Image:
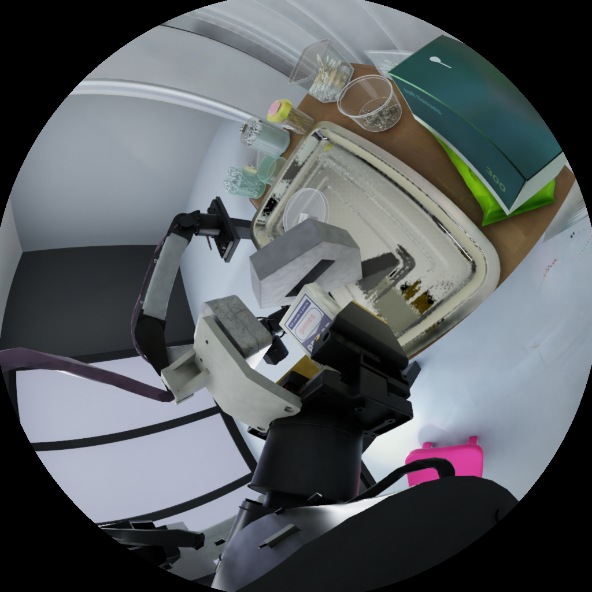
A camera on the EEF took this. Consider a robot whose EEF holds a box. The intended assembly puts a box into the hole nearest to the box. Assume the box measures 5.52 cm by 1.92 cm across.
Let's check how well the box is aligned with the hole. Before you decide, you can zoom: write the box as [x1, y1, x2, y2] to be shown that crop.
[230, 220, 370, 360]
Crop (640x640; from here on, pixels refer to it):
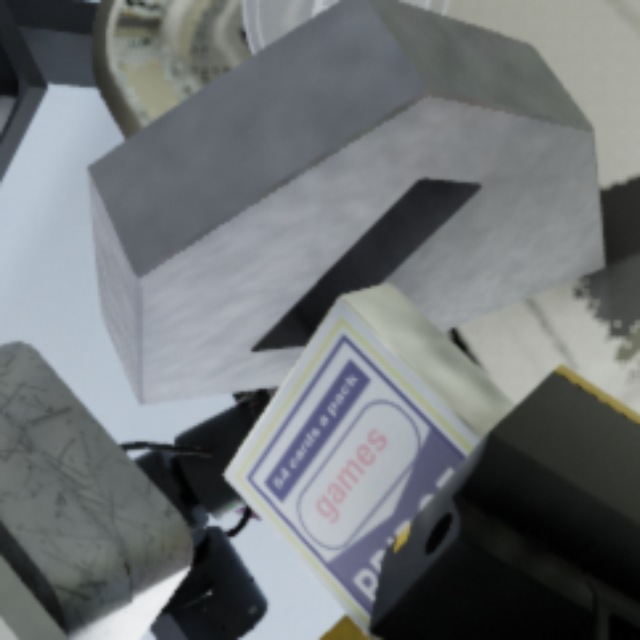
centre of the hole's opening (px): (361,271)
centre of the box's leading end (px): (301,381)
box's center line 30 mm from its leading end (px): (396,481)
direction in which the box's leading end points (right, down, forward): [-0.65, -0.68, 0.34]
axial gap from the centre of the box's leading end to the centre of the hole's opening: 8.3 mm
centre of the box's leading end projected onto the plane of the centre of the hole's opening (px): (285,349)

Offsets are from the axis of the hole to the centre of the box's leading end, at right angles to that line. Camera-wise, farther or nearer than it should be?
Farther

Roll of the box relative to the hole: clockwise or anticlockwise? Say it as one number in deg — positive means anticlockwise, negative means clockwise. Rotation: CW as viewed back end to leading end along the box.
-1.2

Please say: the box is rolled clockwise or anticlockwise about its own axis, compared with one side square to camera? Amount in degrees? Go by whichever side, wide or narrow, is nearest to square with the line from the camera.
anticlockwise, 35.7 degrees

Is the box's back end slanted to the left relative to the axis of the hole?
no

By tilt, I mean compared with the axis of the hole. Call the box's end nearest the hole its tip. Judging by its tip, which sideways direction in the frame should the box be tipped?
Right
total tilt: 15.8 degrees
